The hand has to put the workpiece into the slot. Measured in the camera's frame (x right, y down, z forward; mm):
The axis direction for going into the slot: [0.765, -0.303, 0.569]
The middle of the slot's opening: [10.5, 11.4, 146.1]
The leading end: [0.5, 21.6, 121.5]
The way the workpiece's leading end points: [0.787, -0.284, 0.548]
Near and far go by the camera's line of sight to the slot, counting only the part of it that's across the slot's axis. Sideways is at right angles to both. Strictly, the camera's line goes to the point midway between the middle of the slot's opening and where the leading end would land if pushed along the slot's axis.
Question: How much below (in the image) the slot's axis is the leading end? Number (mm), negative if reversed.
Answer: +7.7
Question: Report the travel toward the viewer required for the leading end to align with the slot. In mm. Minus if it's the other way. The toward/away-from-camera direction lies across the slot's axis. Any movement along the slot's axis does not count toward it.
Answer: -11.8
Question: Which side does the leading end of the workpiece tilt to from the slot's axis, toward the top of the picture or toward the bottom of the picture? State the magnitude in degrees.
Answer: Down, 1.6°
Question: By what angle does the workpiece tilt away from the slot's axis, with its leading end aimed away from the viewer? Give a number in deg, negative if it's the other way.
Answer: -1.2
